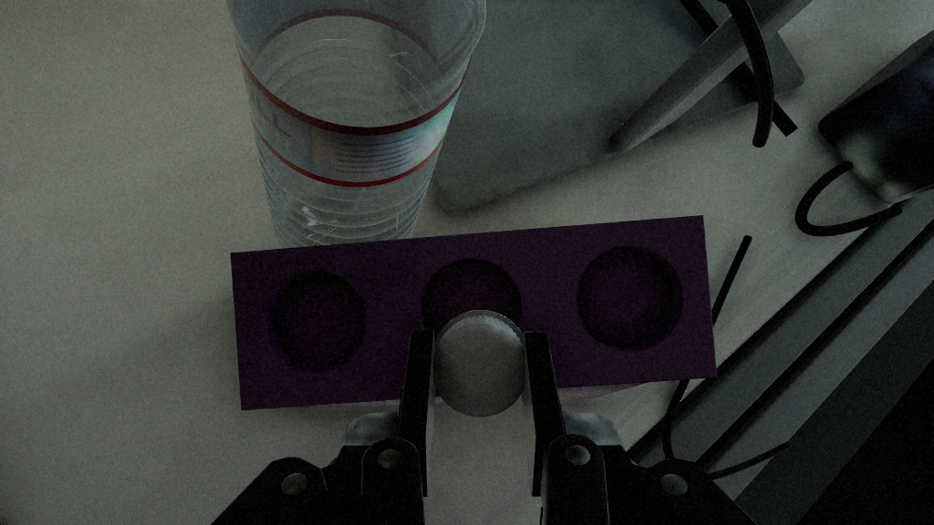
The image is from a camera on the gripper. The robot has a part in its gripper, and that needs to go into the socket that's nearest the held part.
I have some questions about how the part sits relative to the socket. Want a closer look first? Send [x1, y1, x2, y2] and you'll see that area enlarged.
[340, 175, 690, 525]
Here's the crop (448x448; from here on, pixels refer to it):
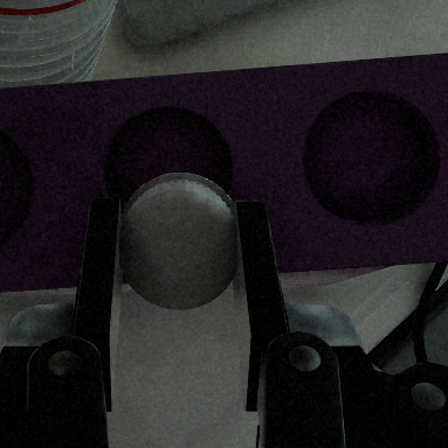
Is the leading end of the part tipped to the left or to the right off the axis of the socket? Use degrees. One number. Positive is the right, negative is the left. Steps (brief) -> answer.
Leading end at (180, 231)
10 mm back along its center line: (179, 243)
If it were straight, that would be at (179, 238)
The difference has a component of 0.1 px to the left
At about 4.72 px/mm, that's 0.1 / 4.72 = 0.0 mm
Its back end leans asin(0.0 / 10) = 0° that way
Answer: 0
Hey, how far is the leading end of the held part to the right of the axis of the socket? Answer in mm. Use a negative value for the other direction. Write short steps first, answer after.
Leading end at (180, 231), socket at (167, 173)
Gap along the axis ≈ 15.1 mm
Pushed straight in, it lands at (181, 223)
Its miss has a component of 14.2 px to the right
Scale that way ≈ 4.1 px/mm
Offset = 14.2 / 4.1 = 3.5 mm
Answer: 3.5
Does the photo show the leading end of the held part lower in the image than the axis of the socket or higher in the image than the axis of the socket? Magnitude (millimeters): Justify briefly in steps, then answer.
Leading end at (180, 231), socket at (167, 173)
Gap along the axis ≈ 15.1 mm
Pushed straight in, it lands at (181, 223)
Its miss has a component of 50.4 px toward the bottom of the picture
Scale that way ≈ 4.1 px/mm
Offset = 50.4 / 4.1 = 12.3 mm
Answer: 12.3 mm lower
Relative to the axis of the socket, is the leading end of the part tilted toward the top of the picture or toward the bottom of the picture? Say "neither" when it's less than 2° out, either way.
Up
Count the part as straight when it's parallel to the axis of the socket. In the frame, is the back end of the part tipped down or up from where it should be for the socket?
down
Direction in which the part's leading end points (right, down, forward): [0.04, -0.10, 0.99]
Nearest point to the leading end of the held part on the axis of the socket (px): (164, 177)
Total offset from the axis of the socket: 12.8 mm
